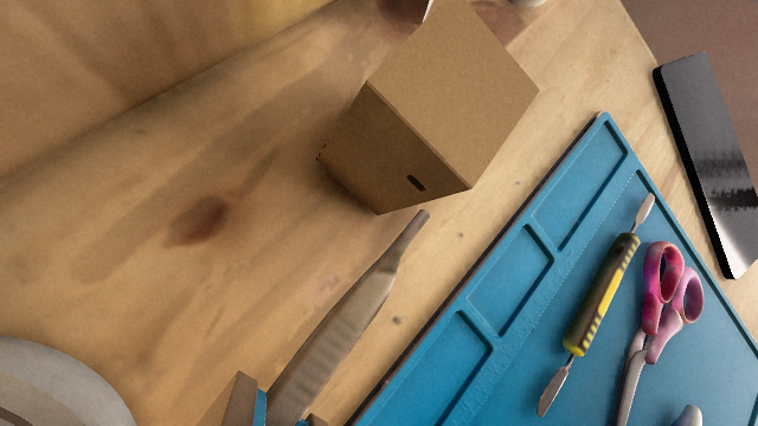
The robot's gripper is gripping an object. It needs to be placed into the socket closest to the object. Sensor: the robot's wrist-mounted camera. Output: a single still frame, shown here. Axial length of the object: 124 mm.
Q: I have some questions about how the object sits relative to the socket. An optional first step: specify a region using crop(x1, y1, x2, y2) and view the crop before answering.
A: crop(330, 160, 490, 320)
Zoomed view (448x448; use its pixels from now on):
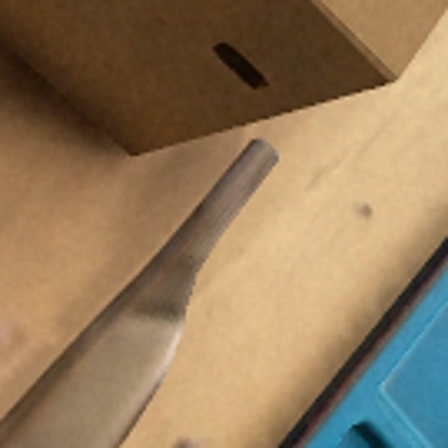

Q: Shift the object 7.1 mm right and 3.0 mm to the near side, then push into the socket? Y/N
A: No. That move goes the wrong way. Tilt the object's rear end 7° to the near side, pivoting on its leading end. Shift the object 7.1 mm left and 3.0 mm to the near side. Then guide it straight in.

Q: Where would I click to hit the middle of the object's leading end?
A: [269, 144]

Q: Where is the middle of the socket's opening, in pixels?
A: [240, 66]

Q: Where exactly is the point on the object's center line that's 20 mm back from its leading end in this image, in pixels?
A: [151, 301]

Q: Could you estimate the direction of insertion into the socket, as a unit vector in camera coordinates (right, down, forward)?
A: [0.59, -0.74, 0.32]

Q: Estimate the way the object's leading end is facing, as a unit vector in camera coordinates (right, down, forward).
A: [0.60, -0.77, 0.19]

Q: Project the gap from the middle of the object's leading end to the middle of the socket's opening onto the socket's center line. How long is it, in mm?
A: 3.7 mm

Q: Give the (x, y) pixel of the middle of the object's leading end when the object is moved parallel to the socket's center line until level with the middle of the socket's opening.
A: [288, 117]
